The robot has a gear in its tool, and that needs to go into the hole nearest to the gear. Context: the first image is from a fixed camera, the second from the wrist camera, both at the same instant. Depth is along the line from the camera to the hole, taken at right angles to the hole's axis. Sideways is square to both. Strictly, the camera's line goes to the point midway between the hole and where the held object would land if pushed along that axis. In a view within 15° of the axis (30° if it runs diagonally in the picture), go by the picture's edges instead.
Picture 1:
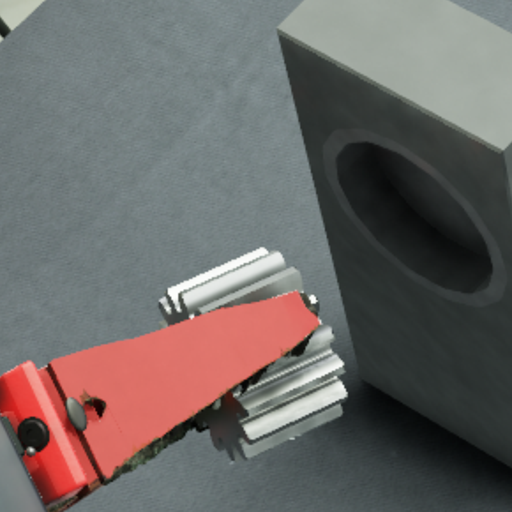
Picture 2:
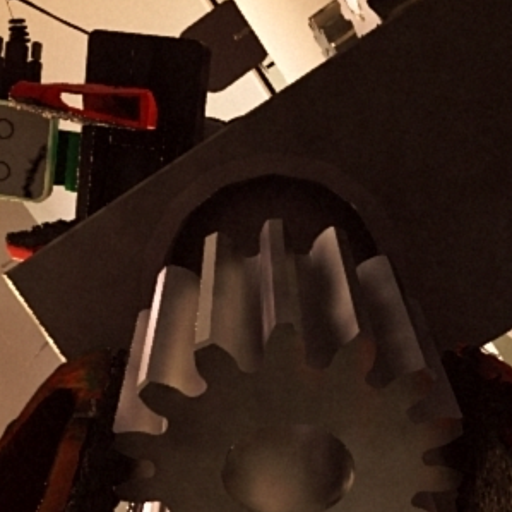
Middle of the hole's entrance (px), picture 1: [413, 218]
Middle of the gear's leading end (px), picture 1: [300, 332]
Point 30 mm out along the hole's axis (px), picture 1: [331, 304]
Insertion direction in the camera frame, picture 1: [0.63, -0.65, 0.43]
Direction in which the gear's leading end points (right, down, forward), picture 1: [0.85, -0.37, 0.37]
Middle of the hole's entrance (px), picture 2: [274, 290]
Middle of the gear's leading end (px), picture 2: [279, 346]
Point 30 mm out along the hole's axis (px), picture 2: [275, 325]
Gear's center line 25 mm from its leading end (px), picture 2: [288, 472]
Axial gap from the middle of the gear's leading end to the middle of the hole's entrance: 40.1 mm
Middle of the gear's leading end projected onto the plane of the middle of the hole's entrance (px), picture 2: [276, 293]
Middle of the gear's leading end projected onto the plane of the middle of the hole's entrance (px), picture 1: [410, 216]
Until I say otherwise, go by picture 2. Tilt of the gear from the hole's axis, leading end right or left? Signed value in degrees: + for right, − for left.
-1.9
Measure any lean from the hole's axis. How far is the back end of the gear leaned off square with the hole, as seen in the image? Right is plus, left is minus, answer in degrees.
1.9°
